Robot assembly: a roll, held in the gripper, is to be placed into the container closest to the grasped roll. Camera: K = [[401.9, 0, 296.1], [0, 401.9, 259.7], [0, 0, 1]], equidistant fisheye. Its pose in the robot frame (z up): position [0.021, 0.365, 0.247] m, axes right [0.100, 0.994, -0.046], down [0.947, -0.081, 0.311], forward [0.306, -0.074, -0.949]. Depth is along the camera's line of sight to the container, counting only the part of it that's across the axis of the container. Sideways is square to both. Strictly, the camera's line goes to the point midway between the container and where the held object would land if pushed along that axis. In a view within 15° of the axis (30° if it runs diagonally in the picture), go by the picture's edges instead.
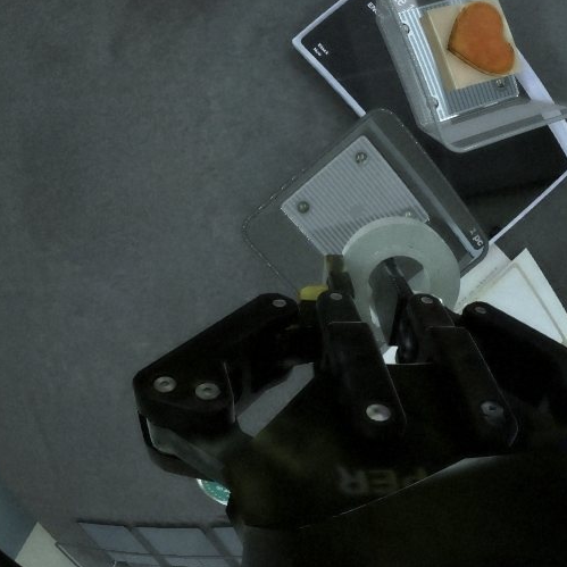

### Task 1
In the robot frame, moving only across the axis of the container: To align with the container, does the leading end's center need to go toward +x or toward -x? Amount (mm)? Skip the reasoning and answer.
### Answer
11.2 mm -x

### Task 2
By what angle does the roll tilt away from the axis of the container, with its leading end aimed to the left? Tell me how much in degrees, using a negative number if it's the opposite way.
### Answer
-4.1

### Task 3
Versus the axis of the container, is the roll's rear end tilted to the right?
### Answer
No

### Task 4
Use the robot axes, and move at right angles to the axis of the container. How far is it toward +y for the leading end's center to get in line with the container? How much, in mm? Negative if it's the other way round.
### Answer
-8.3

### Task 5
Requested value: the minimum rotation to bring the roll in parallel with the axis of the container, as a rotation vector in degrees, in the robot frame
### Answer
[-6, 3, 0]

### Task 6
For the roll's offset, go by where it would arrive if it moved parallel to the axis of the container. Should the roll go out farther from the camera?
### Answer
No

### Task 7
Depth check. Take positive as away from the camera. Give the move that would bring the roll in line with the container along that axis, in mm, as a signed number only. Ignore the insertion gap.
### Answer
-13.6

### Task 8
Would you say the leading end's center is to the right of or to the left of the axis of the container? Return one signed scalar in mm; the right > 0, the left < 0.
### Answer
3.0

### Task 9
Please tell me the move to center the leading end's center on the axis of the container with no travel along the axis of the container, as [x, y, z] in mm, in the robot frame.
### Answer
[-11.2, -8.3, 0.0]

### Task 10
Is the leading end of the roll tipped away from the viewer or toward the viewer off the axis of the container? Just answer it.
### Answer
Away

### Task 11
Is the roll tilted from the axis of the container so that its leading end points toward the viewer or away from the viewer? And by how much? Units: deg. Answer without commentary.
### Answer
5.0 degrees away
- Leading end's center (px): x=395, y=273
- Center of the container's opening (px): x=371, y=239
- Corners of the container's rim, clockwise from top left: x=238, y=230, x=383, y=105, x=491, y=249, x=356, y=354
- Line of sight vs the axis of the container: 17.1 degrees
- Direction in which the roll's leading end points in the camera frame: [0.15, -0.27, 0.95]
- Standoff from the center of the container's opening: 21.3 mm
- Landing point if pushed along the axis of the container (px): x=387, y=259
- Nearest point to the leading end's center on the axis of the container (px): x=377, y=251
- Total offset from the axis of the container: 14.0 mm
